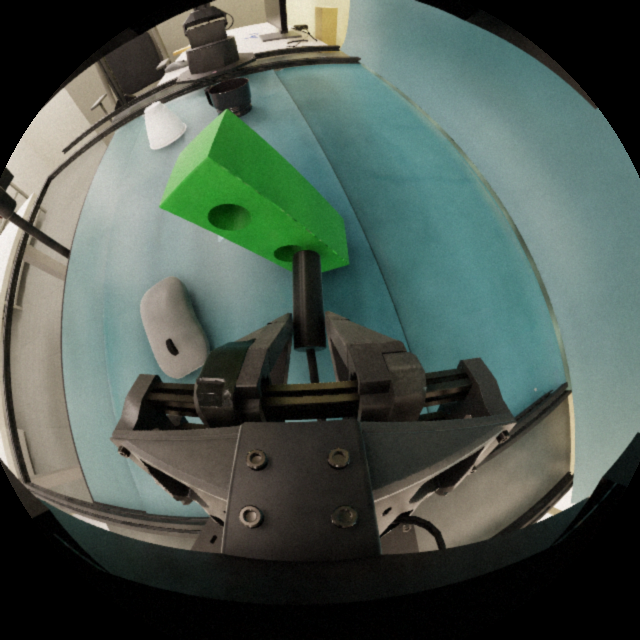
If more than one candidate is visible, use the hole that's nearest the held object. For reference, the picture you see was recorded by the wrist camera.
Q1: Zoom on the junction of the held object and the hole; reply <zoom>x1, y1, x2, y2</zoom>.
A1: <zoom>250, 230, 410, 390</zoom>
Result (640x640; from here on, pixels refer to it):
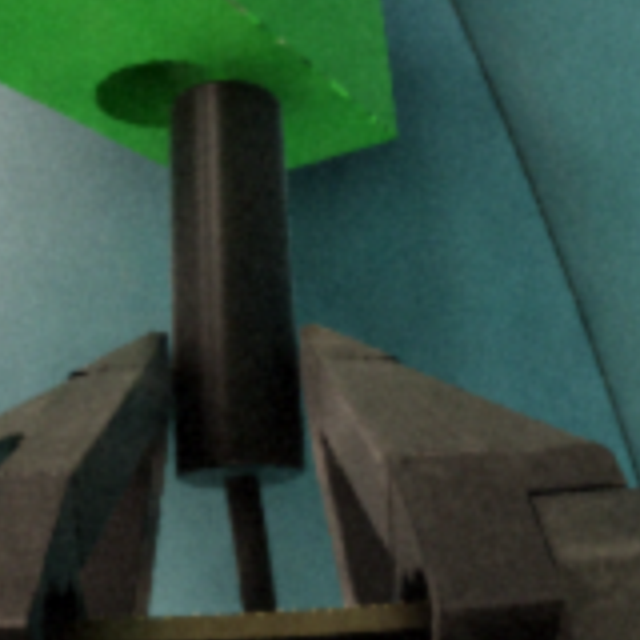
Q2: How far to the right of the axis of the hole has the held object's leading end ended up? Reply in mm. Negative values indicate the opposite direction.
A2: 11.7
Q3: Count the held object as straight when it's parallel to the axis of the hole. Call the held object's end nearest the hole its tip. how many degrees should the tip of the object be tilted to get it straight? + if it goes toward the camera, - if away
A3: +5°
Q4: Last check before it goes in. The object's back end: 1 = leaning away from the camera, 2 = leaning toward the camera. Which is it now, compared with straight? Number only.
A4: 2
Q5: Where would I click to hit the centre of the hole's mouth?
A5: [164, 96]
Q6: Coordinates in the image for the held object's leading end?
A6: [225, 109]
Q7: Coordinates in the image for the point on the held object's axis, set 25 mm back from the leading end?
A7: [229, 223]
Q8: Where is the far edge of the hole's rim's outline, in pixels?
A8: [167, 127]
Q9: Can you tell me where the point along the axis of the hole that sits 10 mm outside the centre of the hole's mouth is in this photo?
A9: [165, 141]
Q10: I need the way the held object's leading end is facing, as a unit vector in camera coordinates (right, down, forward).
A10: [-0.06, -0.95, 0.31]
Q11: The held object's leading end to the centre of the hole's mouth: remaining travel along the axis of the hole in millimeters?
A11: 4.0 mm
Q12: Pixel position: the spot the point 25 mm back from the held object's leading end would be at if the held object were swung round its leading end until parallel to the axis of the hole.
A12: [230, 228]
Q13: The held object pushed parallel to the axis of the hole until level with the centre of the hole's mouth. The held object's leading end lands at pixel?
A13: [224, 91]
